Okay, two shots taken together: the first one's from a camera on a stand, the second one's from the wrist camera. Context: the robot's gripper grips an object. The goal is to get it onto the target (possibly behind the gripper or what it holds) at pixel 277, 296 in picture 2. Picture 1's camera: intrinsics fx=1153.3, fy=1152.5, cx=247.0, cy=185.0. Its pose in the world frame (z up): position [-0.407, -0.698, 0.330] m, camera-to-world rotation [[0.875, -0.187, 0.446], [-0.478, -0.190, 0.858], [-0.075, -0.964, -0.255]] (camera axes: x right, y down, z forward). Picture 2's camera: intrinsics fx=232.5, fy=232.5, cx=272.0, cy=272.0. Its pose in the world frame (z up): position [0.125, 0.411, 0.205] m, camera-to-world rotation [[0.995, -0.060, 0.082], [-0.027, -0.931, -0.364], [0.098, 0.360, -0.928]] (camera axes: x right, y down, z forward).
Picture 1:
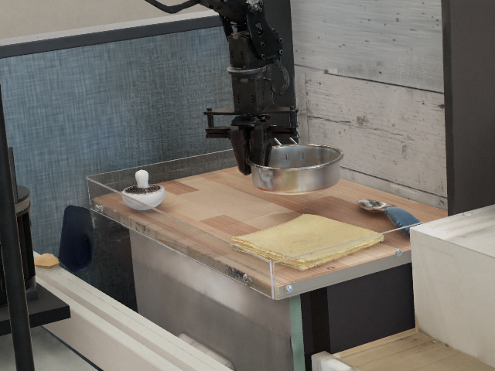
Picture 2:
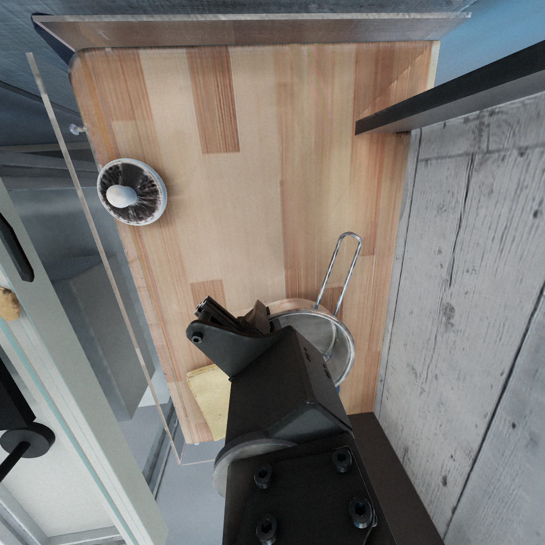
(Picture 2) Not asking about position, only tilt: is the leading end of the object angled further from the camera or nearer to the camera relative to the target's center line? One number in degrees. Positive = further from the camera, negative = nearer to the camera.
-1

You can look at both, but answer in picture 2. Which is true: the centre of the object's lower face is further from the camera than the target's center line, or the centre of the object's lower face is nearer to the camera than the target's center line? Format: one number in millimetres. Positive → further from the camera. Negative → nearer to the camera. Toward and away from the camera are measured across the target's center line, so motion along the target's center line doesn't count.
+28.6

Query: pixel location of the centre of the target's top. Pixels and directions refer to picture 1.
[278, 209]

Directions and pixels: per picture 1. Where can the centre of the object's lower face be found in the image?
[296, 183]

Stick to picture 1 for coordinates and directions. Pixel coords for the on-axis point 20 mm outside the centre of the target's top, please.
[277, 190]

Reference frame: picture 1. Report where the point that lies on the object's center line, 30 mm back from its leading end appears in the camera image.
[294, 154]

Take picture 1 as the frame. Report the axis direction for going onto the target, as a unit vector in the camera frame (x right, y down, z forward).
[0.08, 0.96, 0.26]

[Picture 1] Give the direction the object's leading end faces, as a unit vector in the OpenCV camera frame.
[0.06, 0.96, 0.28]

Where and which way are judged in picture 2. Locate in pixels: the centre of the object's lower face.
[290, 339]

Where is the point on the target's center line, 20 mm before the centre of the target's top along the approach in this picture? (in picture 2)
[280, 306]

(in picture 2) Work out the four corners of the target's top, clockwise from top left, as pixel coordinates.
[58, 47], [442, 35], [383, 416], [183, 445]

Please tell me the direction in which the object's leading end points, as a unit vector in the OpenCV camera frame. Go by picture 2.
[-0.10, -0.38, 0.92]

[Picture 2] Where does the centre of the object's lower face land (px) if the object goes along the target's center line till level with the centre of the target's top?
[285, 319]

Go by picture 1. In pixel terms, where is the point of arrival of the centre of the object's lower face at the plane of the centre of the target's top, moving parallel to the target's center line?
[298, 213]

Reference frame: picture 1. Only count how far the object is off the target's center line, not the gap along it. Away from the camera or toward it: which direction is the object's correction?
Away from the camera.
